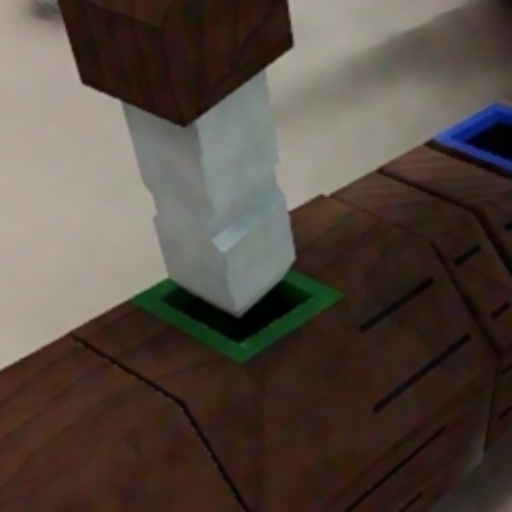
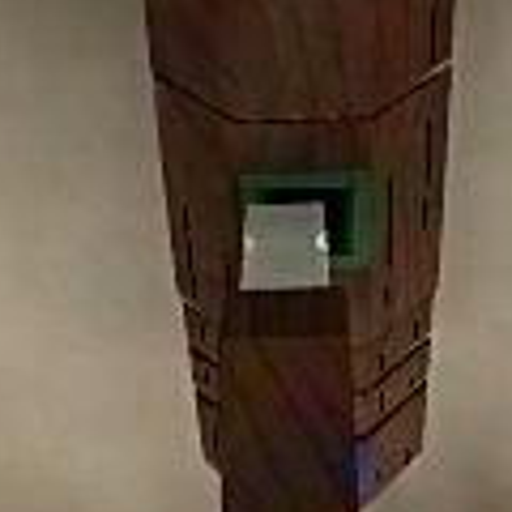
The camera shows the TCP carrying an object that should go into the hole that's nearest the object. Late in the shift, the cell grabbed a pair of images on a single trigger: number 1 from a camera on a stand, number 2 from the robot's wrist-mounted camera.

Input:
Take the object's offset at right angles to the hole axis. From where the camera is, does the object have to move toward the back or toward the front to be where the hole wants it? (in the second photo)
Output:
back
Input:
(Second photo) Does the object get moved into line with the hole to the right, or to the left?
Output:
right
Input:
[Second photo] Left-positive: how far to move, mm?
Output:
-3.3 mm
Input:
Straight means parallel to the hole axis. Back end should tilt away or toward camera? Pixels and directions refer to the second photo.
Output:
away
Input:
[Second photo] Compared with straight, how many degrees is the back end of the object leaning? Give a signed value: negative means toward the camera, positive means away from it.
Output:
-13°
